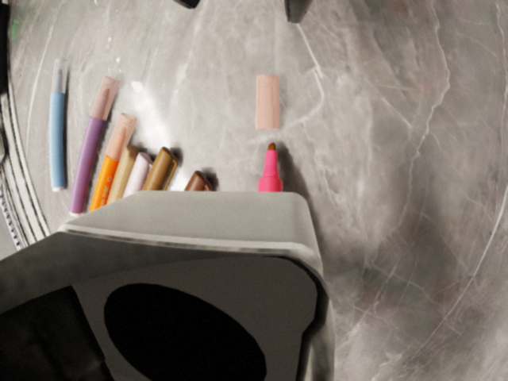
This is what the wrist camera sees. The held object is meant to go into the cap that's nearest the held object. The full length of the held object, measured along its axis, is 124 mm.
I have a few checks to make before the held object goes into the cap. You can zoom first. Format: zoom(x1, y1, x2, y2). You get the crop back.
zoom(220, 100, 320, 200)
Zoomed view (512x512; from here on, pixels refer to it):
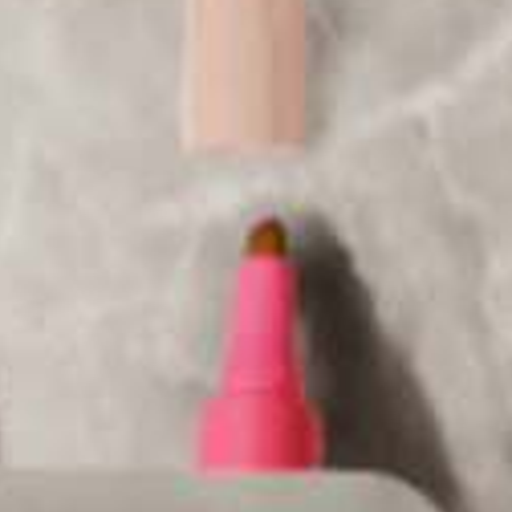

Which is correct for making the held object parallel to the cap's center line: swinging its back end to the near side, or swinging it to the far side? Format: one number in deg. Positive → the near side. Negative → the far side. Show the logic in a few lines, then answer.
If it were straight, the held object would be seen about 90° from end-on
It's seen about 62° from end-on
Its back end leans 90 - 62 = 28° to the near side, so its leading end points to the far side
Answer: -28
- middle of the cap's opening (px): (241, 149)
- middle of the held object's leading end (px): (269, 216)
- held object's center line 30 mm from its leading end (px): (261, 440)
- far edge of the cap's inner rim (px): (241, 151)
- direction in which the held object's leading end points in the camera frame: [0.06, -0.96, 0.28]
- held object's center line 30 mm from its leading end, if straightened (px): (267, 447)
